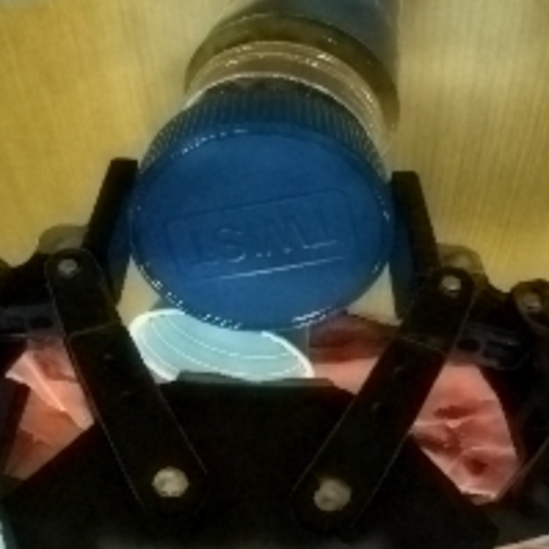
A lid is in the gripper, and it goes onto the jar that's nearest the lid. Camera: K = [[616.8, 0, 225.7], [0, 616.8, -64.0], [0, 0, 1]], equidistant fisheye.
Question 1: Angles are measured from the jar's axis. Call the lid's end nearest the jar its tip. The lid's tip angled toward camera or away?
away

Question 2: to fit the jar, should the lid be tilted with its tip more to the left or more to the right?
right

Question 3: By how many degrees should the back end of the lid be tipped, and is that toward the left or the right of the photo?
8°, toward the left.

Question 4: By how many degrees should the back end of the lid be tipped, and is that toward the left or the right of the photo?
8°, toward the left.
